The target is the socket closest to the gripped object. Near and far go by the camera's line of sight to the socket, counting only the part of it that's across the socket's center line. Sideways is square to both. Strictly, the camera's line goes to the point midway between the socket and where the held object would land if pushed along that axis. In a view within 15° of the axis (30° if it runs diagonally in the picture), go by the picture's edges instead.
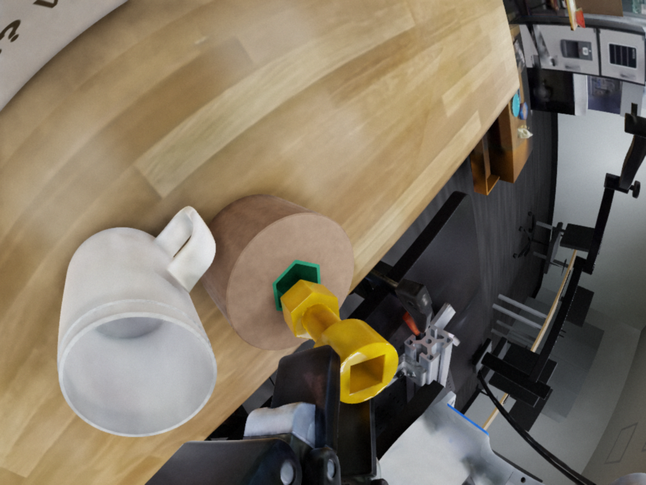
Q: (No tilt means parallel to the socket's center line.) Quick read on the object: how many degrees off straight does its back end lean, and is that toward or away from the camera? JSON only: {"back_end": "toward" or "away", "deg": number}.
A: {"back_end": "toward", "deg": 14}

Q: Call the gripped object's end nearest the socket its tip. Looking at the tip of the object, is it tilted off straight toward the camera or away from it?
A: Away

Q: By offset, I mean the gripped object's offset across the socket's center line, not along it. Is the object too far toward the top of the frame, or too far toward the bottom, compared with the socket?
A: Too far toward the bottom

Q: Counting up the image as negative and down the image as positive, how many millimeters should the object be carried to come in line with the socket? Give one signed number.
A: -4.7 mm

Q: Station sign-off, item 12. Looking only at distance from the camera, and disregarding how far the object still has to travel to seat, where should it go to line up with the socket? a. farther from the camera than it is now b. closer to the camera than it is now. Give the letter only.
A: b

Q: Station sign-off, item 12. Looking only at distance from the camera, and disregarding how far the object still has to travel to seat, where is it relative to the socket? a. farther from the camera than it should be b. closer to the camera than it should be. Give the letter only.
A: a
